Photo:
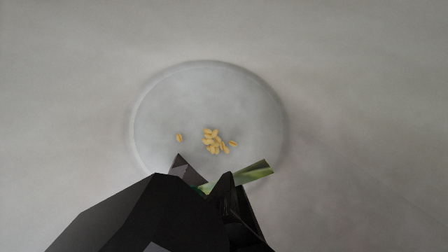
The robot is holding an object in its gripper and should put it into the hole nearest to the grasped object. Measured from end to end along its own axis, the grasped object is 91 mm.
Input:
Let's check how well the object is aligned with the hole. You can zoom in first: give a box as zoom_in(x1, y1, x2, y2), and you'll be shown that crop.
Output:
zoom_in(160, 140, 260, 240)
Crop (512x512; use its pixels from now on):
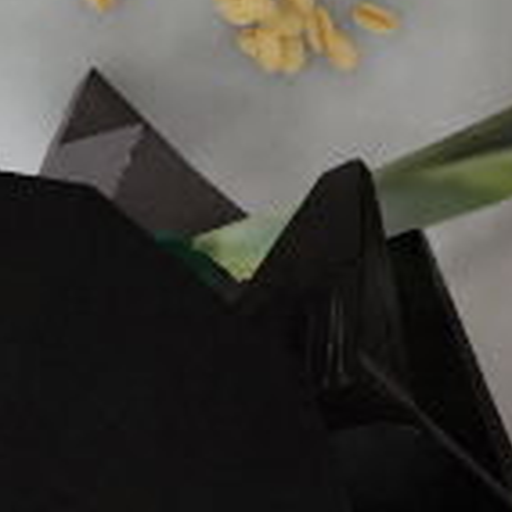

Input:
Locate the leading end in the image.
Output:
(215, 256)

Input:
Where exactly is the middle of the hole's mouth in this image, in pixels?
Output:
(184, 266)

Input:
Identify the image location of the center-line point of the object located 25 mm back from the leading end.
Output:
(298, 224)

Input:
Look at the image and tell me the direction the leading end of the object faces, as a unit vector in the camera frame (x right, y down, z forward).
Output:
[-0.83, 0.45, 0.32]

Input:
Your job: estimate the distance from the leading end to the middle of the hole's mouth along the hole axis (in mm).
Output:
1.4 mm

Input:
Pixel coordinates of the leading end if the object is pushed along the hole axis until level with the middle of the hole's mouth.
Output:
(211, 256)

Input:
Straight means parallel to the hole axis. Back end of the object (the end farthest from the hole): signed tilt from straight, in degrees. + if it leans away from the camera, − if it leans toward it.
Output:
3°

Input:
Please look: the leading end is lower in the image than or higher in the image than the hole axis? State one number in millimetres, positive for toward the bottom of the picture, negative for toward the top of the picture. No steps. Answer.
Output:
-1.3

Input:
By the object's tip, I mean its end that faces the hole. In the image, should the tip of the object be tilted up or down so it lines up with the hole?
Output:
up

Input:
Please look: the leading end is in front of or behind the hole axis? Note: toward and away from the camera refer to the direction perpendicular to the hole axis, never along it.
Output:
behind

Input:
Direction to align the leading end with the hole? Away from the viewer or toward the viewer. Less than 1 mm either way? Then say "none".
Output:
toward
